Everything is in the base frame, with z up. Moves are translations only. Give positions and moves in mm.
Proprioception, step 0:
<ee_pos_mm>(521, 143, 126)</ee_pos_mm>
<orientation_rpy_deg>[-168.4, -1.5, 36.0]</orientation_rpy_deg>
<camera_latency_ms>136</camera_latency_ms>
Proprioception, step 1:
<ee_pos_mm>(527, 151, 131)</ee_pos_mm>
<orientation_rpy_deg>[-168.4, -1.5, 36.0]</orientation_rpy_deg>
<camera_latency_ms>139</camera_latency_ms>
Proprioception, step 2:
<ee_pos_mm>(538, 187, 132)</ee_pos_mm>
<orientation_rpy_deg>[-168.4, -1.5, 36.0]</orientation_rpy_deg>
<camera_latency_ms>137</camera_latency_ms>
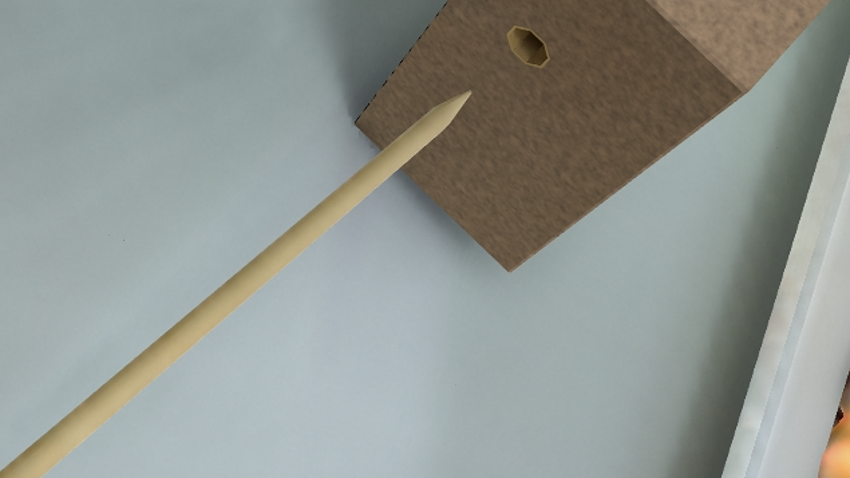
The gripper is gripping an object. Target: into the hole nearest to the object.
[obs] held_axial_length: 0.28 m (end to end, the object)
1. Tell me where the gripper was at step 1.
(527, 151, 131)
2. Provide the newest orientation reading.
[-168.4, -1.5, 36.0]
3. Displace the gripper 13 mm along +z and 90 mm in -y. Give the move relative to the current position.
(0, -90, 13)
